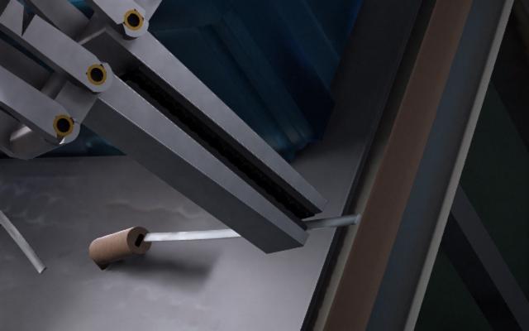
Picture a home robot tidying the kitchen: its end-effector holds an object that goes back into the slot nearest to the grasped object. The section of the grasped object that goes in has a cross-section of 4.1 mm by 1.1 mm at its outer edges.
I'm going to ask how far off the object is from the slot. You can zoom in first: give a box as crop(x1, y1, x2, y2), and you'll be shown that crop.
crop(110, 210, 210, 310)
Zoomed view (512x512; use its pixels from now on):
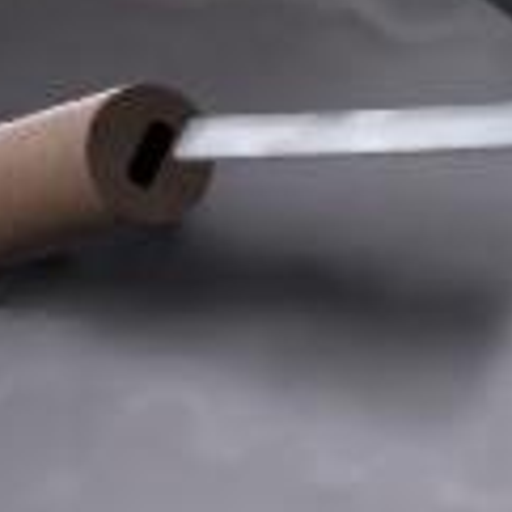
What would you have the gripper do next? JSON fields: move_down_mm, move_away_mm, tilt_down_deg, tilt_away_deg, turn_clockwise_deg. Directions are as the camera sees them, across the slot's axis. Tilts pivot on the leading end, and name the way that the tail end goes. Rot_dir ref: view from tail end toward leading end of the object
{"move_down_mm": 0.2, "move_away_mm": -1.8, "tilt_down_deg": -6, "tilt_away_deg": -5, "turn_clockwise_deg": -1}
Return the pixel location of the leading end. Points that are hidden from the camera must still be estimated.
(187, 140)
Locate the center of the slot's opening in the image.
(150, 153)
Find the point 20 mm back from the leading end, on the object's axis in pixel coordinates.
(336, 127)
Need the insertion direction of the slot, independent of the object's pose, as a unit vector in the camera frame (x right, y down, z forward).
[-0.49, 0.17, 0.85]
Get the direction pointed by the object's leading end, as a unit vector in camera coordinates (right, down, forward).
[-0.58, 0.09, 0.81]
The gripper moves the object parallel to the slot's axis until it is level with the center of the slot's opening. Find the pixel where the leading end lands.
(171, 144)
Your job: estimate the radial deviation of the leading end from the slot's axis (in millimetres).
2
